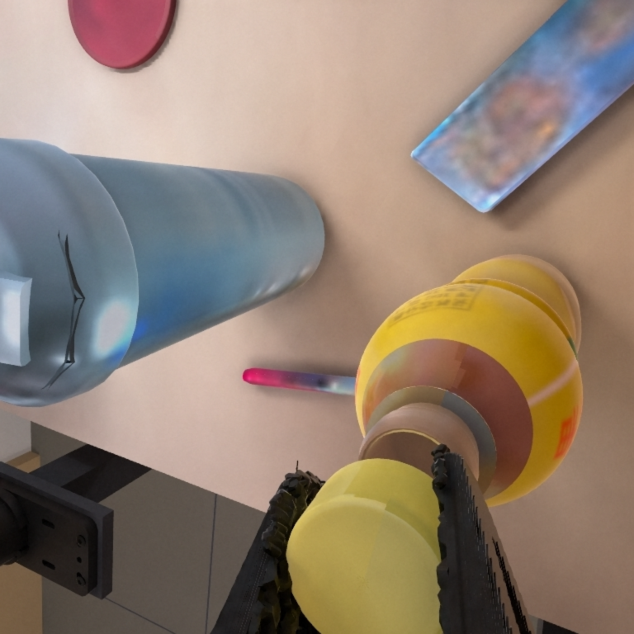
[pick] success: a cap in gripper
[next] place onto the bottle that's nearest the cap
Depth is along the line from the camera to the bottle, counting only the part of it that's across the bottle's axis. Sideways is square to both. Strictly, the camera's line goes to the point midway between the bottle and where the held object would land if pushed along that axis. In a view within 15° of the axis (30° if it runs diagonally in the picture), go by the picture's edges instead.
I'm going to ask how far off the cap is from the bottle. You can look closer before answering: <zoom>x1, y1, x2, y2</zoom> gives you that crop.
<zoom>280, 314, 600, 634</zoom>
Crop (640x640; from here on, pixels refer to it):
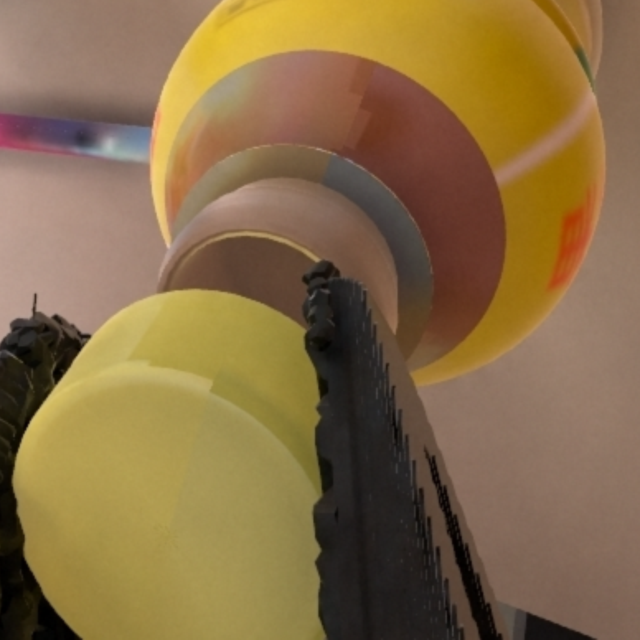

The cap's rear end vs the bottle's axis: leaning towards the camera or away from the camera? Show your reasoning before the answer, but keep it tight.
If it were straight, the cap would be seen about 36° from end-on
It's seen about 32° from end-on
Its rear end leans 36 - 32 = 4° towards the camera, so its leading end points away from the camera
Answer: Towards

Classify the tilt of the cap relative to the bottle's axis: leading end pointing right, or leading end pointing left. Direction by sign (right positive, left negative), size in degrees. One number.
-2

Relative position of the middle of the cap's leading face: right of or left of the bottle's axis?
Right

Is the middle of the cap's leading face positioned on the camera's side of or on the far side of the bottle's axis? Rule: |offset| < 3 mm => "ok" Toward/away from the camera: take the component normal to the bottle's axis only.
ok
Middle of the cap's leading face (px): (215, 438)
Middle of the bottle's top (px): (259, 329)
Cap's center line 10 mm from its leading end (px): (188, 492)
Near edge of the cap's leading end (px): (290, 316)
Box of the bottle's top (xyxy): [154, 222, 372, 433]
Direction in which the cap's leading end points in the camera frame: [0.36, -0.14, 0.92]
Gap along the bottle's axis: 18.3 mm
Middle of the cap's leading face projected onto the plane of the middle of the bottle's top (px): (266, 352)
